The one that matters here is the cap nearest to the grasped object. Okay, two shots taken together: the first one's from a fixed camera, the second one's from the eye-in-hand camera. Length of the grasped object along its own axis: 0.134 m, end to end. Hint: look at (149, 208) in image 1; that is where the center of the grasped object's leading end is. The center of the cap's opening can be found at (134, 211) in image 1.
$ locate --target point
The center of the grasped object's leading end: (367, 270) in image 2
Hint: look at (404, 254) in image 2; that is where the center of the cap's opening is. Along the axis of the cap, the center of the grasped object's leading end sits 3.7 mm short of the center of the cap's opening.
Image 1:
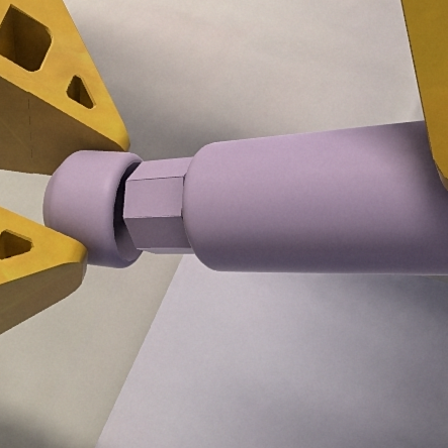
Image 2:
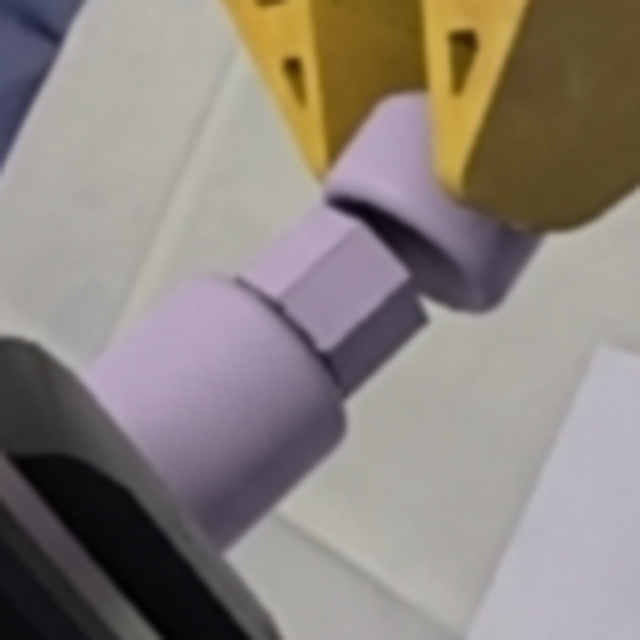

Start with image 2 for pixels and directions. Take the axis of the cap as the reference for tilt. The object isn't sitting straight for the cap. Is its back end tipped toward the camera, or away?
Toward

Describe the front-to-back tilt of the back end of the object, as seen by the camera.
Leaning toward the camera

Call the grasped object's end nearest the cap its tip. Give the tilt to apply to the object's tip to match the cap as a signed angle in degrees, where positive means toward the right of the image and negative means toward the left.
-12°

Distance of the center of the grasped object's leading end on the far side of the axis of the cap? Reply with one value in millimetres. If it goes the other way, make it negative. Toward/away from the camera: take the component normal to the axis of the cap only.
-1

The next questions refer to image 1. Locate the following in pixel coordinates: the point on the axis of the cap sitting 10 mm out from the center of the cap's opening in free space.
(186, 216)

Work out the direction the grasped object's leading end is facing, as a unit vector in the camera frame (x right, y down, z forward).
[-0.77, 0.04, 0.64]

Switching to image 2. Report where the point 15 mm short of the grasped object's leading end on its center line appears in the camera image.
(258, 369)

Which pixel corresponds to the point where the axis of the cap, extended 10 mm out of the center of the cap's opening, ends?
(348, 334)

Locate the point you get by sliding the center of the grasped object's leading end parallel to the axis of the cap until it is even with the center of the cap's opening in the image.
(388, 240)

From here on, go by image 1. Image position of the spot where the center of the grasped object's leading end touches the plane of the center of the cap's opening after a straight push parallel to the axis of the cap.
(130, 206)
